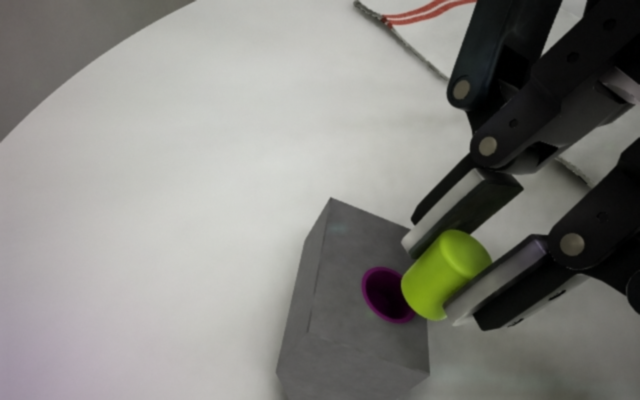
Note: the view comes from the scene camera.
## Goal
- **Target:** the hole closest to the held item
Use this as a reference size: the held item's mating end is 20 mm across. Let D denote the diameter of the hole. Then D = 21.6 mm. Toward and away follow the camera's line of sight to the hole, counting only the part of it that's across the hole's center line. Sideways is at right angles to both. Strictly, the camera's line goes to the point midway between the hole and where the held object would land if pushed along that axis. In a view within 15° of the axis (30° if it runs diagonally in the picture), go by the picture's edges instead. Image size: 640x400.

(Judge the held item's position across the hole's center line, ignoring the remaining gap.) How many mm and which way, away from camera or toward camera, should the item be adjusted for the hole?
7.7 mm away from the camera.
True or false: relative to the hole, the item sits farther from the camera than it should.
False
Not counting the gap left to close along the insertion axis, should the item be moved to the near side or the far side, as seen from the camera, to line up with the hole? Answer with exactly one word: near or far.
far
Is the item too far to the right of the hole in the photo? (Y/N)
Y
